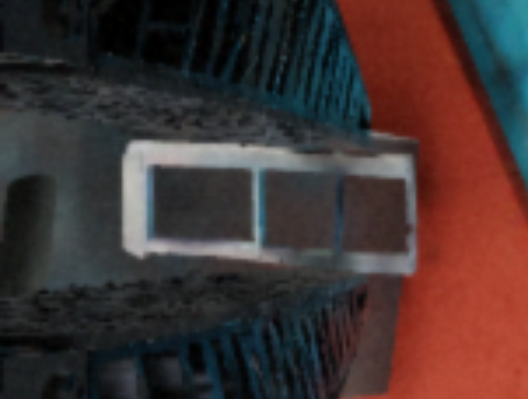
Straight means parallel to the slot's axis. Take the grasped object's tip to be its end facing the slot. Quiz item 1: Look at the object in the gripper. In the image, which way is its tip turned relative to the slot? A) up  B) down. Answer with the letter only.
B
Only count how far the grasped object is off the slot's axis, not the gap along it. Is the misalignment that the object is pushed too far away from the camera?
Yes
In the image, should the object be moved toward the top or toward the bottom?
Bottom
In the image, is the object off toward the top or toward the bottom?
Top
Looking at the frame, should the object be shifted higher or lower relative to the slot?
Lower
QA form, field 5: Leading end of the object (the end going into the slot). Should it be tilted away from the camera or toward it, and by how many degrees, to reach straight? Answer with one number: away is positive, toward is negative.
19°
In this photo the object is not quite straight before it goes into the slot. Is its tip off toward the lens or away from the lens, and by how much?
Toward the lens, 19°
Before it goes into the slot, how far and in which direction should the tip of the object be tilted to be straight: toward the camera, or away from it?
19° away from the camera
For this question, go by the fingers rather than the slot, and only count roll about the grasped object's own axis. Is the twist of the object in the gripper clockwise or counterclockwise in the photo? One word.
counterclockwise
